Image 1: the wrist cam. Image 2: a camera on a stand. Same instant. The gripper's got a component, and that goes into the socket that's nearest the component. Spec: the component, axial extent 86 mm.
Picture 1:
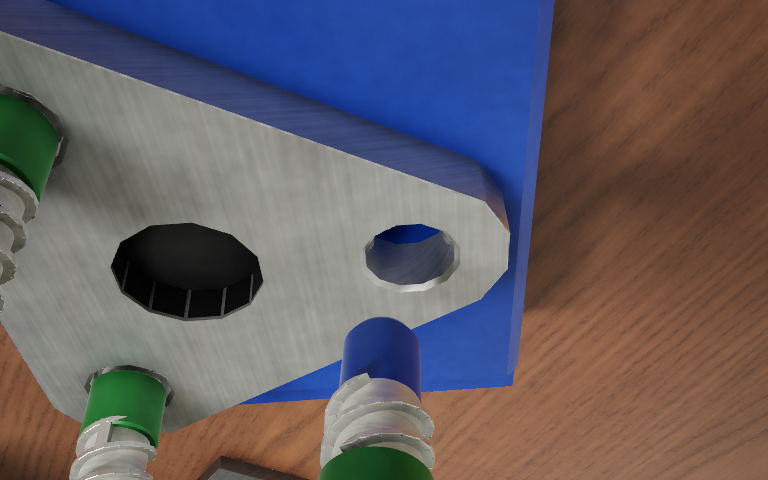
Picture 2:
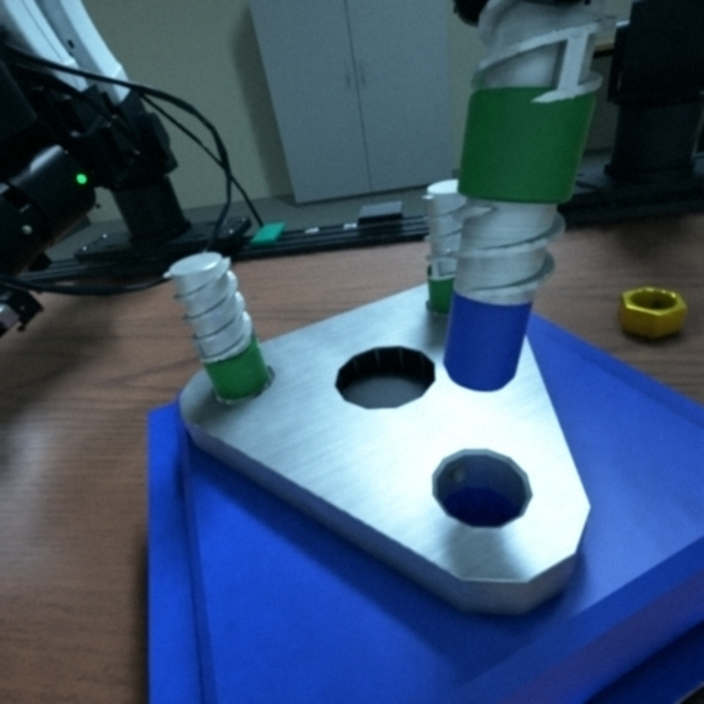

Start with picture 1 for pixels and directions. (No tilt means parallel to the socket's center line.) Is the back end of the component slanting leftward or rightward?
It slants leftward.
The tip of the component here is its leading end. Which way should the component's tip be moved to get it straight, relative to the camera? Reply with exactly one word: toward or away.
toward
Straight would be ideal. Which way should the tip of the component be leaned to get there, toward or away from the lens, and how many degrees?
Toward the lens, 13.9°
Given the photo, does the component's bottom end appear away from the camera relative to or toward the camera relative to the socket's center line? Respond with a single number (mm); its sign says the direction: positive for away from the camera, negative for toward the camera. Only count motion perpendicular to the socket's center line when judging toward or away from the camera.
-5
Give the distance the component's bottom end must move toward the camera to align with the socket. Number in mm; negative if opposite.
-5
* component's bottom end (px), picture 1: (382, 340)
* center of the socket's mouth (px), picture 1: (410, 259)
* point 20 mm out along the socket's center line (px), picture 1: (416, 327)
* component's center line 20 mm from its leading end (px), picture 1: (379, 408)
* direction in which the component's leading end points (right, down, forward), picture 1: [0.02, -0.54, 0.84]
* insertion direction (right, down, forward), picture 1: [-0.04, -0.72, 0.69]
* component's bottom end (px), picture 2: (476, 378)
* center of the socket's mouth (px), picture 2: (480, 484)
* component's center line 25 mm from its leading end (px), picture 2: (497, 269)
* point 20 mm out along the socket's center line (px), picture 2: (480, 426)
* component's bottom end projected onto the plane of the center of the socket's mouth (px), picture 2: (476, 456)
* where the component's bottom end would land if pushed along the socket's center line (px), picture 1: (377, 248)
